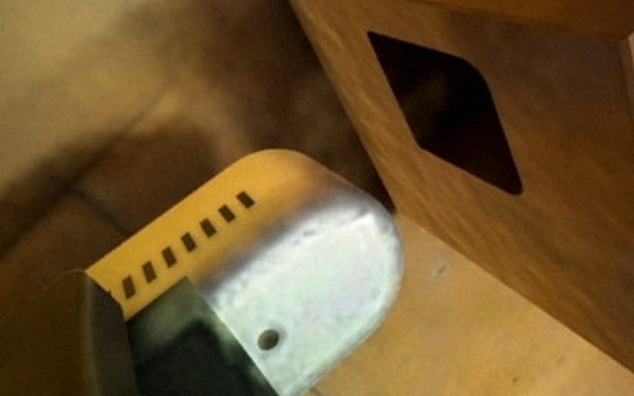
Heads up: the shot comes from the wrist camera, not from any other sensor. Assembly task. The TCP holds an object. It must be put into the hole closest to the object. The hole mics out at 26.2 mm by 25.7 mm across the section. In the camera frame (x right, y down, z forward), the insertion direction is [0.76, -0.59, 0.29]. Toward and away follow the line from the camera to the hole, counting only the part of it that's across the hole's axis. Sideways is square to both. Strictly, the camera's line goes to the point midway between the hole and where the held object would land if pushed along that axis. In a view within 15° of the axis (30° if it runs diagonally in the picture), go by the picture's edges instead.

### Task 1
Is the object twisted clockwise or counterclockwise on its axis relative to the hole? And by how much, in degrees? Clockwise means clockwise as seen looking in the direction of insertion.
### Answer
8 degrees counterclockwise

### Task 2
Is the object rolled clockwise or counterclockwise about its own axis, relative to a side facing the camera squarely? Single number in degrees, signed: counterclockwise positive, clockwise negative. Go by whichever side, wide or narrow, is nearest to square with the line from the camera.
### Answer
-31

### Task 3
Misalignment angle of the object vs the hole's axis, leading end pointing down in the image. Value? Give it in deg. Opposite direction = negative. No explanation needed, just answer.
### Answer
1

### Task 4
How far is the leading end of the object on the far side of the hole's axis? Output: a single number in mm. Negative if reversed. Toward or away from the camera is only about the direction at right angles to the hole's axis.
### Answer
1.8

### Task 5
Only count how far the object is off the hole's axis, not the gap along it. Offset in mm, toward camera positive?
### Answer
-1.8 mm

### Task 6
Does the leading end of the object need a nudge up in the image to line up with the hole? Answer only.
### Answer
yes

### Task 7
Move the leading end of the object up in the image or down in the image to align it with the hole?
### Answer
up
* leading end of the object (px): [359, 196]
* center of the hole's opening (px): [442, 112]
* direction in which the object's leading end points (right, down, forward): [0.77, -0.57, 0.28]
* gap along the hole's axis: 17.9 mm
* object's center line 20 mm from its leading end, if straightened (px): [250, 288]
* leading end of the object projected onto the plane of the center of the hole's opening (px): [445, 123]
